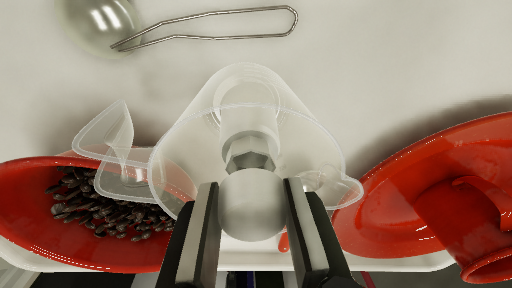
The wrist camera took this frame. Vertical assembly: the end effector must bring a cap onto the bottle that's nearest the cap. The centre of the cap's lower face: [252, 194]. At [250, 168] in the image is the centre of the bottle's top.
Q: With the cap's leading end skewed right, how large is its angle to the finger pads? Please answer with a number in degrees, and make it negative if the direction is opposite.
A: 0

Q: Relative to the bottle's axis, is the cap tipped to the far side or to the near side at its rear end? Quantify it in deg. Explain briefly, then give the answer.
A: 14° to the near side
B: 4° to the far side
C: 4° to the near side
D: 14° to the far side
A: If it were straight, the cap would be seen about 52° from end-on
It's seen about 48° from end-on
Its rear end leans 52 - 48 = 4° to the near side, so its leading end points to the far side
Answer: C

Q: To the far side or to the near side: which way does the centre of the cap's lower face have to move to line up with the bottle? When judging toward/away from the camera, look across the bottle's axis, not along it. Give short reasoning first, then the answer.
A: Leading end at [252, 194], bottle at [250, 168]
Gap along the axis ≈ 14.2 mm
Pushed straight on, it lands at [251, 172]
Its miss has a component of 4.1 px to the far side
Scale that way ≈ 1.36 px/mm
Offset = 4.1 / 1.36 = 3.0 mm
Answer: Near side

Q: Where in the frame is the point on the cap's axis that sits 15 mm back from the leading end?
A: [253, 223]

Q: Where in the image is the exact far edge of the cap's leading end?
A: [253, 216]

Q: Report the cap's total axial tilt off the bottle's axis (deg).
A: 4°
